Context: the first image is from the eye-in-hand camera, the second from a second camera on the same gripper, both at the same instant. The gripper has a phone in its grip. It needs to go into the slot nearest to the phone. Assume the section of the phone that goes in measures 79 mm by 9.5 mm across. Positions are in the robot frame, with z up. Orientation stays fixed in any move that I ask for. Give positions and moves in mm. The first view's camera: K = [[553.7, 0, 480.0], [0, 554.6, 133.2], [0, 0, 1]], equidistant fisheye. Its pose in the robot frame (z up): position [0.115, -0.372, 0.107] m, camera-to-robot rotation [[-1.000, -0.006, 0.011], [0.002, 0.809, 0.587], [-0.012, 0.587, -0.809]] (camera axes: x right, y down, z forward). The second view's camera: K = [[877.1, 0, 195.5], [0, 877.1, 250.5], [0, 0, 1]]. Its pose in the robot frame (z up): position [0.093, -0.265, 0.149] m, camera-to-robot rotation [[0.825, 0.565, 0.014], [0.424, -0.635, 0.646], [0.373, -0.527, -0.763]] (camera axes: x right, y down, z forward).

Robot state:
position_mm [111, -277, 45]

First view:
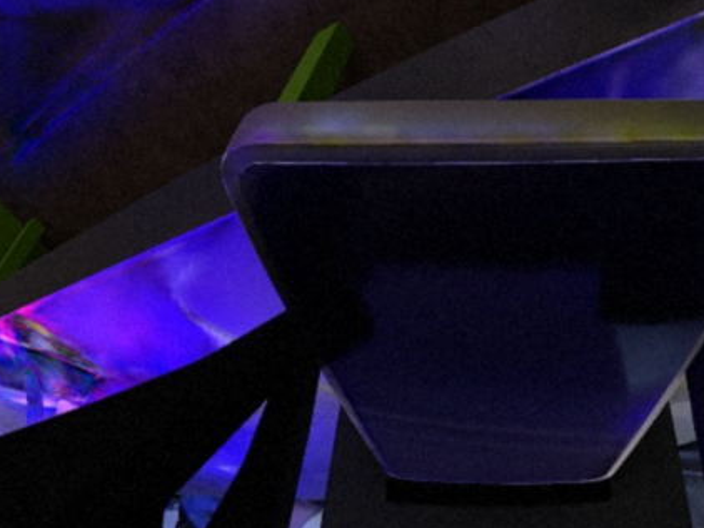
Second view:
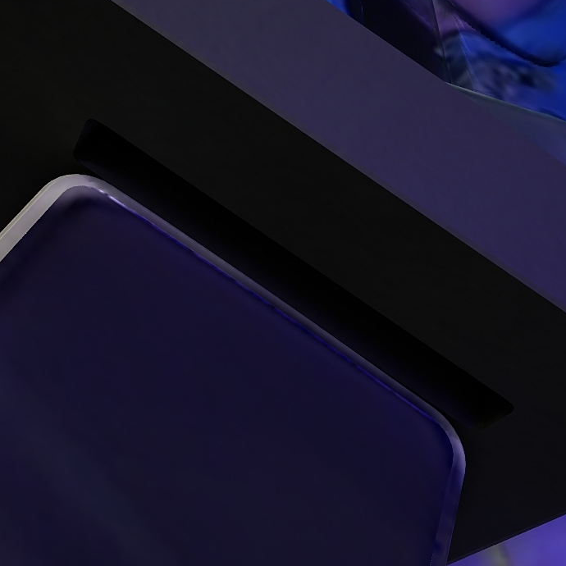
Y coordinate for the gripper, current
-277
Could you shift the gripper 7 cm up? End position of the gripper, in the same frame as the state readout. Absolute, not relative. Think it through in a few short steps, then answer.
Now at [111, -277, 45]
Move by [0, 0, 70]
x: 111 + 0 = 111
y: -277 + 0 = -277
z: 45 + 70 = 115
Answer: [111, -277, 115]
